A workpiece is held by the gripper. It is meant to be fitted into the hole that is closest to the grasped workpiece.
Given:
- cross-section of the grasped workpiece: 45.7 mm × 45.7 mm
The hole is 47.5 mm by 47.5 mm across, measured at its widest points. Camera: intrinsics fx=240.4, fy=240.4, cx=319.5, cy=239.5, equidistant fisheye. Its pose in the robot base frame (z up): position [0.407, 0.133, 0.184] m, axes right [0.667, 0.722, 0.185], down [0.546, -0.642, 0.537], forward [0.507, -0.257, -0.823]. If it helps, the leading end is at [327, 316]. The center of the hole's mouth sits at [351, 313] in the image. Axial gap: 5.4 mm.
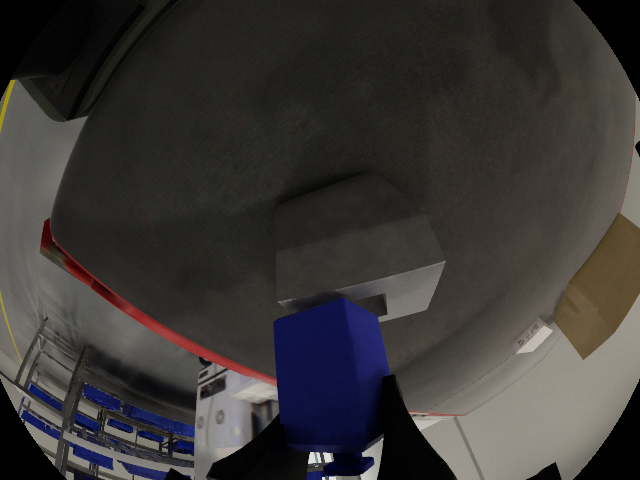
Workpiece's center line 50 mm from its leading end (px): [339, 401]
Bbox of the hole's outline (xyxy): [306, 292, 387, 327]
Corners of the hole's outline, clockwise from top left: [306, 310], [385, 292], [387, 314], [326, 327]
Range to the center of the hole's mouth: 16.2 cm
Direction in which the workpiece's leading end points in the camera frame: [-0.12, -0.79, 0.60]
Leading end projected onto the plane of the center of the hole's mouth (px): [326, 308]
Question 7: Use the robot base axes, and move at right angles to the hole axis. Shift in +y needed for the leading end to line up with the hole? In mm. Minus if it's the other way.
3.8
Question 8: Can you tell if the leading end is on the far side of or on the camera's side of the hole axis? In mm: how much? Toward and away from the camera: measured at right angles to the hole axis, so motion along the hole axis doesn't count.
Hard to tell from this view: probably between 25.0 mm to the camera's side and 15.0 mm to the camera's side. I'd look again from closer, or from another side.
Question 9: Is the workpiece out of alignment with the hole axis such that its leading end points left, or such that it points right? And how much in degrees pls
Left, 0.7°
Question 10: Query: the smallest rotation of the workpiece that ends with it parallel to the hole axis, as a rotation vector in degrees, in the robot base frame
[1, 0, 0]
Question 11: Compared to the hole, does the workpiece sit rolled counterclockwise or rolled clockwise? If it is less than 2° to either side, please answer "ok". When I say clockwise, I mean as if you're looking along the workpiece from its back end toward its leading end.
Counterclockwise
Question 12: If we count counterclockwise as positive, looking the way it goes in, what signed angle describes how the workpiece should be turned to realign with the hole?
-17.6°
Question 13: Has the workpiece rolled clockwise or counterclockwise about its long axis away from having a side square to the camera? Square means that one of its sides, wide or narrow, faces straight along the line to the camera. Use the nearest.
Counterclockwise
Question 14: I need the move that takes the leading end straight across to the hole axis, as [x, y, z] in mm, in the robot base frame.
[22.8, 3.8, -4.1]
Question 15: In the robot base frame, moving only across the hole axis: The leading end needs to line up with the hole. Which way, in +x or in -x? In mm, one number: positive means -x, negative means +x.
-22.8
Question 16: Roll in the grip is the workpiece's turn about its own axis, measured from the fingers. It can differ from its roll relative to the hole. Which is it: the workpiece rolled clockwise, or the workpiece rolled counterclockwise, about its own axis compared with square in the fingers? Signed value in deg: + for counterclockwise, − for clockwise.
9.4
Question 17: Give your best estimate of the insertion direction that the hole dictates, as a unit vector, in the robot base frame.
[-0.22, 0.29, -0.93]
